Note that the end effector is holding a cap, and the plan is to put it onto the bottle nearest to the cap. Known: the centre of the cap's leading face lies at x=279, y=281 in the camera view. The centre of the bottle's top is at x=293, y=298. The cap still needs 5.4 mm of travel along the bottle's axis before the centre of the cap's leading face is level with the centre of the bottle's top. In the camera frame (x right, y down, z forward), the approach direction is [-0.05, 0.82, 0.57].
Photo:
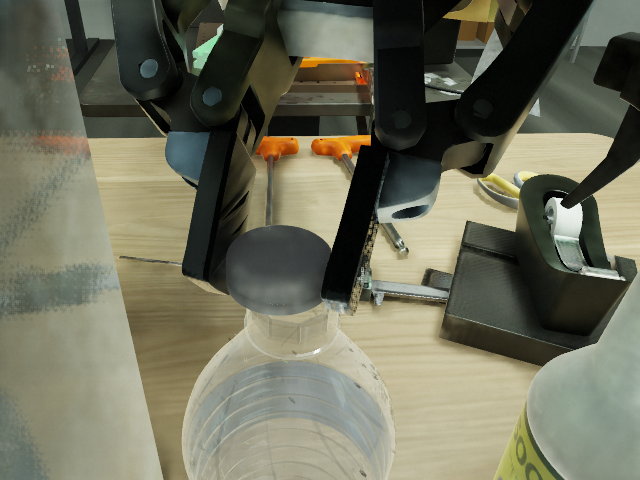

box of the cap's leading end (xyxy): [226, 251, 332, 317]
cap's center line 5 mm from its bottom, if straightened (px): x=279, y=266
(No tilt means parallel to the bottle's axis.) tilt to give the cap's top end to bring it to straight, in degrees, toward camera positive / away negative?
+2°
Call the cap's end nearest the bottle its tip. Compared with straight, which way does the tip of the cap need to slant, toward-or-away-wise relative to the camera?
Away from the camera
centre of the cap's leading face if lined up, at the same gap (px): x=293, y=282
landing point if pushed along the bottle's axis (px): x=279, y=298
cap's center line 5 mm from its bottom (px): x=280, y=265
